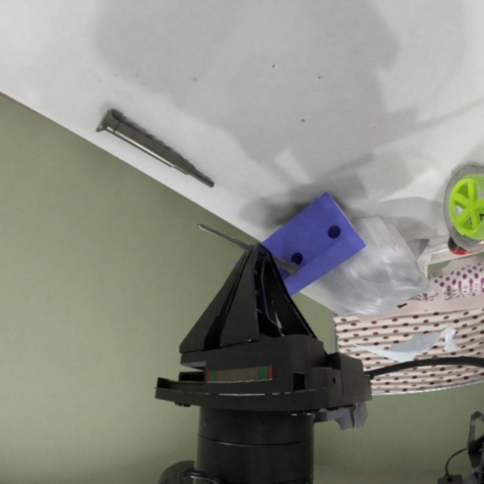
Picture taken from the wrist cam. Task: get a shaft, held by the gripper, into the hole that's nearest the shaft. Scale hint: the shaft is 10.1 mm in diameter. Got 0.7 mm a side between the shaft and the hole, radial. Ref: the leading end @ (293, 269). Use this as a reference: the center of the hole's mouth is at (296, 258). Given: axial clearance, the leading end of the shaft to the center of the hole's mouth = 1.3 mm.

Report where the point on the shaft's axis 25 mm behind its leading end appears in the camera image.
(276, 261)
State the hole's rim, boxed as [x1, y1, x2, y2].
[291, 252, 302, 265]
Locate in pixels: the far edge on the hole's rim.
(291, 256)
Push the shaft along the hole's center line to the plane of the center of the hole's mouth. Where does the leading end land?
(294, 269)
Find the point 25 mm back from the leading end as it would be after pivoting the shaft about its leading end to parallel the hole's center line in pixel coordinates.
(277, 262)
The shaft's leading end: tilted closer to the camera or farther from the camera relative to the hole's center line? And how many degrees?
2° closer
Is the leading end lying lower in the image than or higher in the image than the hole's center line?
Lower
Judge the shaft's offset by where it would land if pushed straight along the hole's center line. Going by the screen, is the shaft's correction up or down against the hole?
The correction is up on the screen.
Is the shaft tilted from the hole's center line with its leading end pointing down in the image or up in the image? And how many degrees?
1° down
